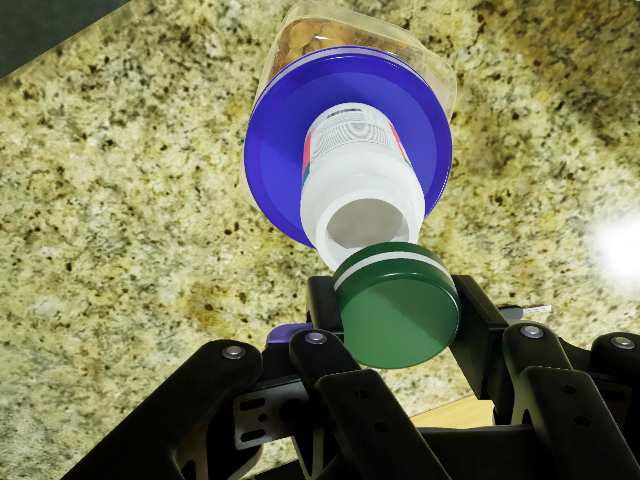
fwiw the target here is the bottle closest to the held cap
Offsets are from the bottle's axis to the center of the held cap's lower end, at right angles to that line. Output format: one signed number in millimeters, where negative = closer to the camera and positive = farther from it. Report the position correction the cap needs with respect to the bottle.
-1.6
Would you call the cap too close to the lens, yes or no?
No
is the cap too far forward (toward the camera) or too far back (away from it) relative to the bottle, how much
too far back, 1.6 mm
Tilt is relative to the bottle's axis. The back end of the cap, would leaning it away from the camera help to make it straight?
No
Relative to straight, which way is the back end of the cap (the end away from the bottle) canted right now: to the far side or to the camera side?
Far side
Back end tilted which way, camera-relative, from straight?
Away from the camera.
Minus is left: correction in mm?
-3.7 mm
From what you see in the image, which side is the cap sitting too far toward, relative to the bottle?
The right
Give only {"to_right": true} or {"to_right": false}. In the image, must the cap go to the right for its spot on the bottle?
{"to_right": false}
